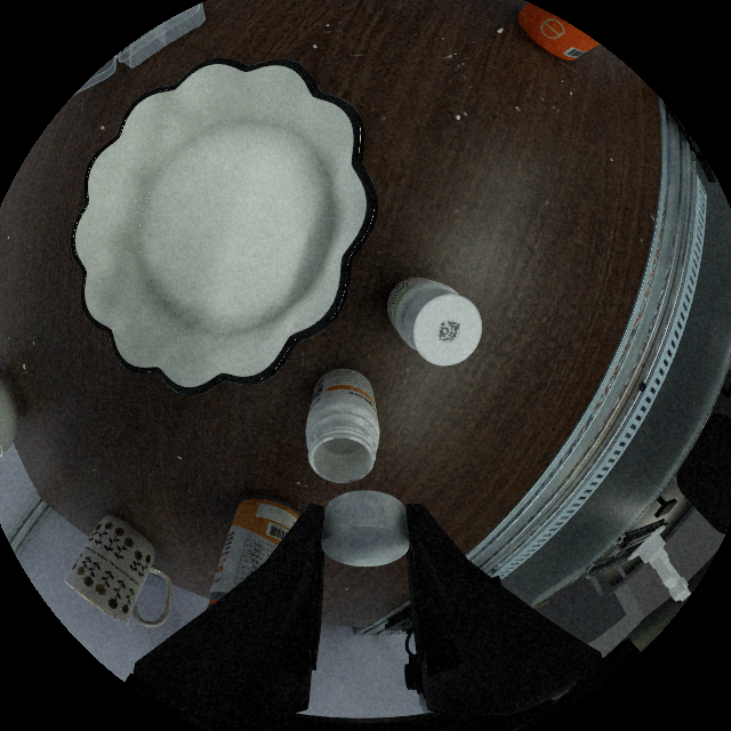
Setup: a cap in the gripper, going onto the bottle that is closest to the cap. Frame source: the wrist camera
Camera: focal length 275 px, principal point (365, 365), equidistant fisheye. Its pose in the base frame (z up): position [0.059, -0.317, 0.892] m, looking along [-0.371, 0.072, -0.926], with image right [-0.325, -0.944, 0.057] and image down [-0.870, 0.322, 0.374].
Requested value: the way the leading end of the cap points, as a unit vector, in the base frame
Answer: [-0.01, -0.06, -1.00]

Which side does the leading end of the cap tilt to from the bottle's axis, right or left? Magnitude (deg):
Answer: Right, 3°

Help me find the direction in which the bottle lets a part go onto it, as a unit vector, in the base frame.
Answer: [0.00, 0.00, -1.00]

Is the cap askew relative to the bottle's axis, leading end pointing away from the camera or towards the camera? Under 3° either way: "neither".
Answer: neither

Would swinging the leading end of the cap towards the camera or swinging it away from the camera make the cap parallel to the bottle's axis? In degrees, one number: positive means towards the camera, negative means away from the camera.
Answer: 0

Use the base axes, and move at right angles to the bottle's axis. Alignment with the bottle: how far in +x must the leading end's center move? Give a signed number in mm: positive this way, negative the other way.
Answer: 14.7

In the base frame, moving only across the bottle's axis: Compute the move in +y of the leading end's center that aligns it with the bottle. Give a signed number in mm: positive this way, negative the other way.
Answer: 3.4

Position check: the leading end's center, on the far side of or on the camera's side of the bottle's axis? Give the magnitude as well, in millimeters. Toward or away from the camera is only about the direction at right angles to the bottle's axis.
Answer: Far side, 12.8 mm

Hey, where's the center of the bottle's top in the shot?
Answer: (341, 461)

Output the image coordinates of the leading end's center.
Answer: (365, 515)

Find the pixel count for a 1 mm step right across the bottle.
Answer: 2.6

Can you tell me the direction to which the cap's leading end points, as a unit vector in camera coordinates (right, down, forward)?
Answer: [0.00, -0.38, 0.93]

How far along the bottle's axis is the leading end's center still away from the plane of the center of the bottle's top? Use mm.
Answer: 16.8 mm

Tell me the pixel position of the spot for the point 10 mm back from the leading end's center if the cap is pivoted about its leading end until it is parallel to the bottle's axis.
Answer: (367, 537)

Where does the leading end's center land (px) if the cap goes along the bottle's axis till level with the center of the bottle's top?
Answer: (363, 483)

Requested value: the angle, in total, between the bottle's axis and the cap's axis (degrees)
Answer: 3°
